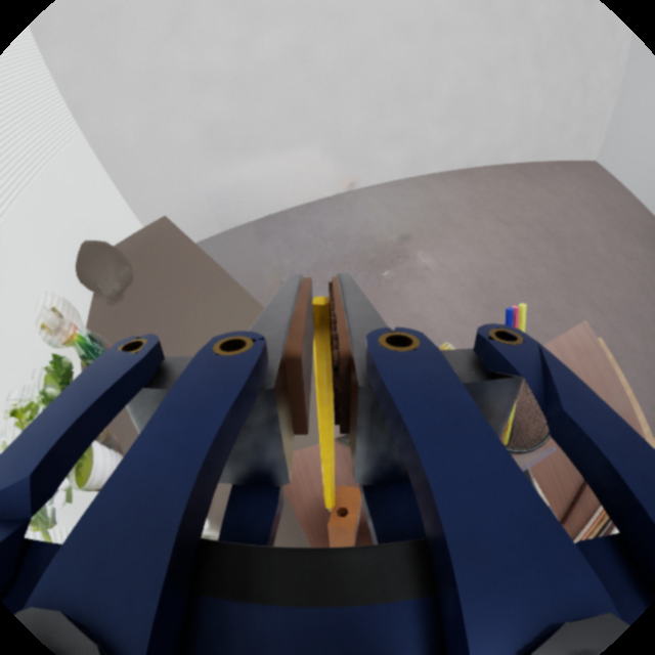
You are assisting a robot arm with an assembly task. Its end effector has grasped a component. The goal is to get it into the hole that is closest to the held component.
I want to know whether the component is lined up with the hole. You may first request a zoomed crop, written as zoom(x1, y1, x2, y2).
zoom(270, 460, 380, 570)
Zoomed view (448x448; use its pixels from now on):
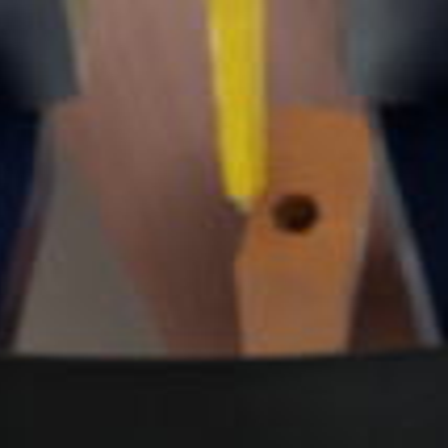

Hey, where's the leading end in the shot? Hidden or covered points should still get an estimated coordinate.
(245, 208)

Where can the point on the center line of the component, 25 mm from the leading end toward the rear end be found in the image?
(242, 150)

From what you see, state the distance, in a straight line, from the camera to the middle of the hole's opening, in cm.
23.0 cm

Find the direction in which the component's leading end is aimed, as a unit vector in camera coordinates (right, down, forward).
[0.03, 0.86, 0.51]

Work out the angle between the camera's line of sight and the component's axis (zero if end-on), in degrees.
24

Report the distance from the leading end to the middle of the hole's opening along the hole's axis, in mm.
2.1

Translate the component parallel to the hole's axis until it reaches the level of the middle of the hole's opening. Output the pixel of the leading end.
(245, 213)

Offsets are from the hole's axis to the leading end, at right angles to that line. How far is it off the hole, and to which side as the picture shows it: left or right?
9.0 mm to the left

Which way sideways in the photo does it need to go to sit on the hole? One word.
right

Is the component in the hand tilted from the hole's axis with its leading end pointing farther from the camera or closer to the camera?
farther

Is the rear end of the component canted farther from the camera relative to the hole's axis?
no

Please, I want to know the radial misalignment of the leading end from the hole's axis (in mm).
9.0
